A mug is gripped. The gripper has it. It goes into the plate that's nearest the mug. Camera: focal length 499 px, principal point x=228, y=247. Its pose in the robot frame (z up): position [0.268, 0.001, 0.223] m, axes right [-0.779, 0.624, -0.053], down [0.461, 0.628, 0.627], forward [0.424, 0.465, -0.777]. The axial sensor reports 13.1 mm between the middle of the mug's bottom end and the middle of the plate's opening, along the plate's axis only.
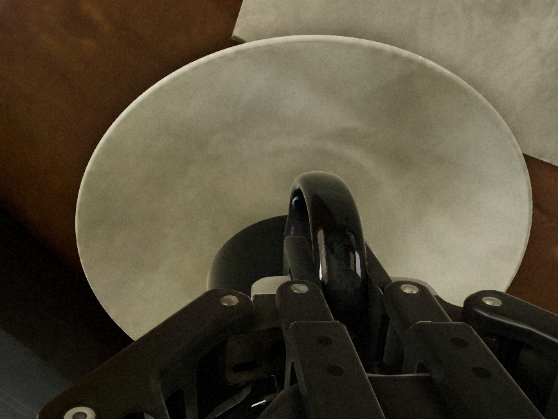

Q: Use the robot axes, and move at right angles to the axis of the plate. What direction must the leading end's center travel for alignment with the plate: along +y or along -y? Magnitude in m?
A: 0.0003 m -y
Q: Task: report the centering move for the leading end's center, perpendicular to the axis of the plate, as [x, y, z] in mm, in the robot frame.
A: [-1.0, -0.3, 0.0]
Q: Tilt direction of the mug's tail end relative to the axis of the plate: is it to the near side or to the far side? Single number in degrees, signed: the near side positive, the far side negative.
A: 1
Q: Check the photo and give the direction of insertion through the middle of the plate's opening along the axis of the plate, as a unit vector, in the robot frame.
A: [0.00, 0.00, -1.00]
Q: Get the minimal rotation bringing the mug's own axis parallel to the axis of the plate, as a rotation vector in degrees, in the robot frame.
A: [1, 3, 0]
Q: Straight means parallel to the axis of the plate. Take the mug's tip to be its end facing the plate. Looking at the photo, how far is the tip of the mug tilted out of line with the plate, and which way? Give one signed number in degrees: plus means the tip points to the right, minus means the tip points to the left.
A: -3°
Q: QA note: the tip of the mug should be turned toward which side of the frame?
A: Right
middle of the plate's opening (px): x=292, y=264
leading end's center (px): x=292, y=283
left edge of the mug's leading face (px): x=208, y=291
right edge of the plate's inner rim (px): x=517, y=249
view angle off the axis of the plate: 41°
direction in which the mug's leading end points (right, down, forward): [0.00, -0.61, 0.79]
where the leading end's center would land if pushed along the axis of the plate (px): x=290, y=265
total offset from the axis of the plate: 0.0010 m
